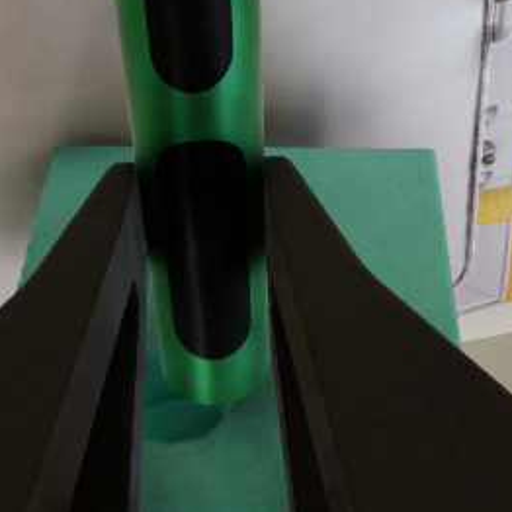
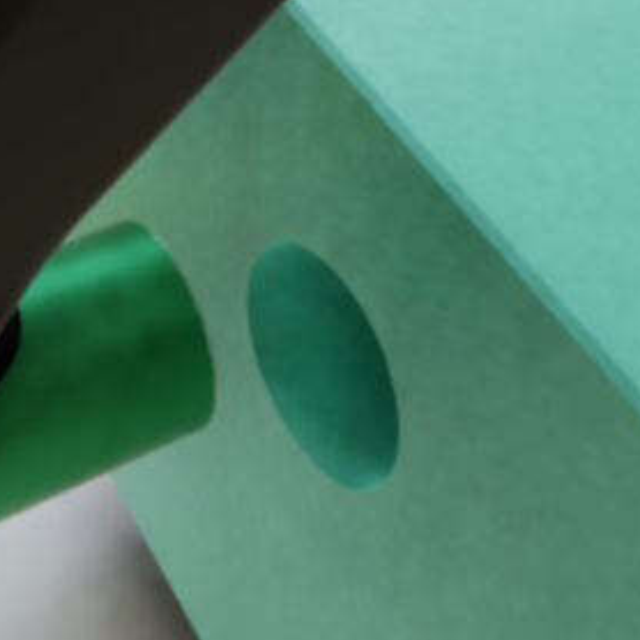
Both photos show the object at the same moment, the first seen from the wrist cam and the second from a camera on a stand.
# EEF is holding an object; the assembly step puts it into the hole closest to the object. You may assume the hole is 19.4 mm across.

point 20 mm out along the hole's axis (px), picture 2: (65, 478)
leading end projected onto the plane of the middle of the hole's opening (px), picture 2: (269, 283)
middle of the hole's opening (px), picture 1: (172, 390)
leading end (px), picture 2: (167, 322)
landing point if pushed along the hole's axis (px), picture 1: (217, 399)
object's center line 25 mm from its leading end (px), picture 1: (206, 247)
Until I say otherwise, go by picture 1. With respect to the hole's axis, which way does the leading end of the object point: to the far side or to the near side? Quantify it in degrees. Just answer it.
0 degrees
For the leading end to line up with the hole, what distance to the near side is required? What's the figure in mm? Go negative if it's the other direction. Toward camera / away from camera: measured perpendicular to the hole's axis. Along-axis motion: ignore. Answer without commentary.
-3
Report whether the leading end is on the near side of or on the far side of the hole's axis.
near side
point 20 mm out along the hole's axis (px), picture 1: (162, 306)
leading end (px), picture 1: (215, 364)
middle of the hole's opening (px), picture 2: (316, 367)
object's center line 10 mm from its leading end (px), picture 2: (36, 373)
